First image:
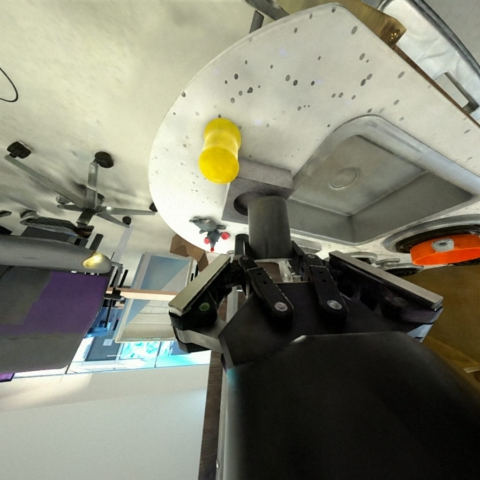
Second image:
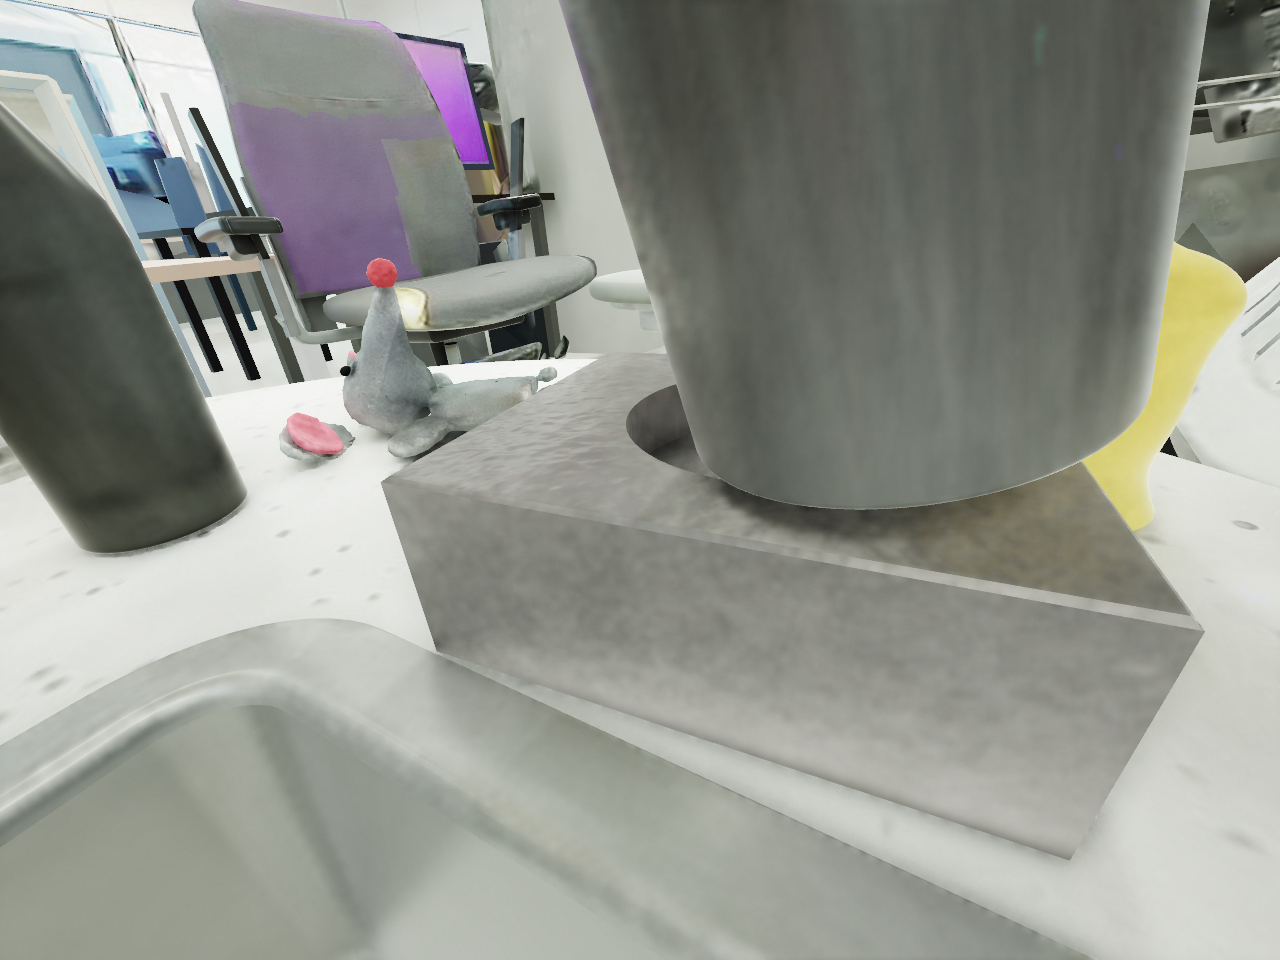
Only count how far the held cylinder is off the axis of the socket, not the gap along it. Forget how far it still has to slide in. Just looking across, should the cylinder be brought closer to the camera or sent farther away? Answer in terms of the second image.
farther away
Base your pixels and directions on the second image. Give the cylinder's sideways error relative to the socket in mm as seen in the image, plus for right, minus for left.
+12.5 mm
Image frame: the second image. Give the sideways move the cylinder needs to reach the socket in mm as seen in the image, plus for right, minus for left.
-12.5 mm
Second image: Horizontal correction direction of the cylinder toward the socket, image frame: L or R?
L
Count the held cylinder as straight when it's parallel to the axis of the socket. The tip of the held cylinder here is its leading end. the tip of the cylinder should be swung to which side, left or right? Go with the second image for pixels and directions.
left
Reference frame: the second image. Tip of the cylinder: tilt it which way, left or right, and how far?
13° to the left
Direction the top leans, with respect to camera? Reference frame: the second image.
Toward the camera.
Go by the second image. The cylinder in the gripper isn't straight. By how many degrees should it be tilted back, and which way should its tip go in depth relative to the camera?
6°, tip toward the camera
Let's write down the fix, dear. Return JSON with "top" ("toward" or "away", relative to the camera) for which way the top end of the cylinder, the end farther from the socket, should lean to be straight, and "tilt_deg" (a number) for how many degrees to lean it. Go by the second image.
{"top": "away", "tilt_deg": 6}
